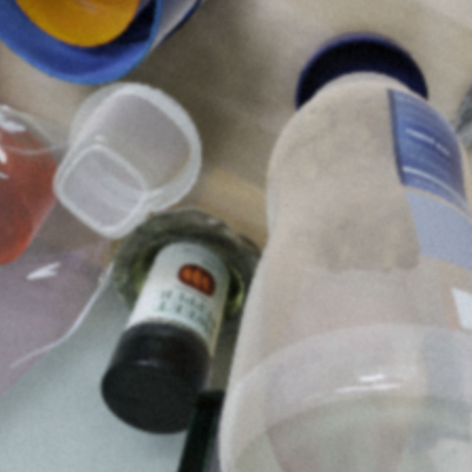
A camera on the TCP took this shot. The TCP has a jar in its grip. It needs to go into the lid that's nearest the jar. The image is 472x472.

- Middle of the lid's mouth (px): (361, 101)
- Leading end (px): (364, 130)
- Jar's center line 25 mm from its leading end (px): (366, 153)
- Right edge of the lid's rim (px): (424, 96)
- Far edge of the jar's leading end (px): (370, 183)
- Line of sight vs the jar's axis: 25°
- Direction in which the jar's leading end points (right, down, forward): [0.03, -0.61, 0.79]
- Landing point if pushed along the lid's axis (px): (363, 125)
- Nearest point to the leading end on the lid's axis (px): (362, 107)
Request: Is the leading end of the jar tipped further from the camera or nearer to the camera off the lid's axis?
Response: Nearer
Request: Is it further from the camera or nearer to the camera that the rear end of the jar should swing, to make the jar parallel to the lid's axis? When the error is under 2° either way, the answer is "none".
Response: Nearer
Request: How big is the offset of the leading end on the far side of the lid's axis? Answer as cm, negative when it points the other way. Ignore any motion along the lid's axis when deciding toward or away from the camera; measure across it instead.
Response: 1.2
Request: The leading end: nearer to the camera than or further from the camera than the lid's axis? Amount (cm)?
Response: 1.2 cm further
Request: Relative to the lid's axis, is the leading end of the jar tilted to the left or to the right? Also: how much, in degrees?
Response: 0°
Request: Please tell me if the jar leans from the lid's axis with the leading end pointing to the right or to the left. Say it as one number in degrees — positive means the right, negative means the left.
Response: 0
